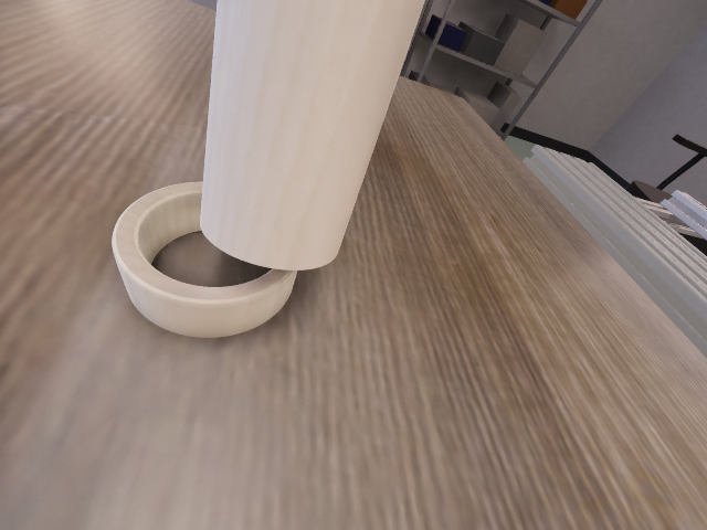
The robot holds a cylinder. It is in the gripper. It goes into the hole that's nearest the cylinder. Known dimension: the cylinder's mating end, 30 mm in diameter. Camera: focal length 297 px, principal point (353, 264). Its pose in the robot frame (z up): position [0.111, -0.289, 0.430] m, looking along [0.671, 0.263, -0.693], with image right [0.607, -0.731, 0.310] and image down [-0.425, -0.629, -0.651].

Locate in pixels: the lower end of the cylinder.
(274, 231)

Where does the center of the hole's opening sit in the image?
(218, 231)

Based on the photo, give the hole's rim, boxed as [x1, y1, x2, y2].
[135, 189, 286, 285]

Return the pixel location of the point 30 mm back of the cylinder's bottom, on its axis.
(307, 83)

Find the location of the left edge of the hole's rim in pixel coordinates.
(136, 223)

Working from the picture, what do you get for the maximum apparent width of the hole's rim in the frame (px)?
151 px

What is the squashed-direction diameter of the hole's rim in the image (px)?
96 px

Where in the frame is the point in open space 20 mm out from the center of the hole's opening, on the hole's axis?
(217, 158)

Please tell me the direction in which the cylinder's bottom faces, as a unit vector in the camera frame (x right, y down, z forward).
[-0.32, 0.82, 0.48]

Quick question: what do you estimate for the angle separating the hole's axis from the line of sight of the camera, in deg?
46 degrees

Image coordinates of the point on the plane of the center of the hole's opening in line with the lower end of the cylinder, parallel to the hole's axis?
(270, 257)

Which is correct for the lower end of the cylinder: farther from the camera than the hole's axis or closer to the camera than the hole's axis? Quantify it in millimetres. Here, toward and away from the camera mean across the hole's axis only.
closer, 7.4 mm

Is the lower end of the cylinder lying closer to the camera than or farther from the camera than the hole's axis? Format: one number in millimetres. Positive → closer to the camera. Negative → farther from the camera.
+7.4

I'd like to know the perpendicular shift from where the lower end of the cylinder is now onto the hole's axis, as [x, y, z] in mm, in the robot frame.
[-4.8, 13.7, 0.0]

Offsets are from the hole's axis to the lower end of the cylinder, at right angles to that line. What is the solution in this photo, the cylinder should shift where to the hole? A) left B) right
A

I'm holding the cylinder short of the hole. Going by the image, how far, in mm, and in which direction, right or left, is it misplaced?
12.4 mm, right

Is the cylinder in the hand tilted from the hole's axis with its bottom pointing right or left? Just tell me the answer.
left

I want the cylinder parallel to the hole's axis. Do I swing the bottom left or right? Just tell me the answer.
right

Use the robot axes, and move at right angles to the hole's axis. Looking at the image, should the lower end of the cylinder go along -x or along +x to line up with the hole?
-x

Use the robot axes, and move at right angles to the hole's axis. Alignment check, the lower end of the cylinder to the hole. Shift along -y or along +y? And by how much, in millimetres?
+y, 13.7 mm

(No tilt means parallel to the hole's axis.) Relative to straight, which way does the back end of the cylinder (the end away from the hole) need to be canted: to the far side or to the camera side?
Camera side

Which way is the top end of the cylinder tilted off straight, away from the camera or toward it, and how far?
Away from the camera, 15 degrees

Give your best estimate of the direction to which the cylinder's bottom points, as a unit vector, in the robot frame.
[-0.22, -0.16, -0.96]
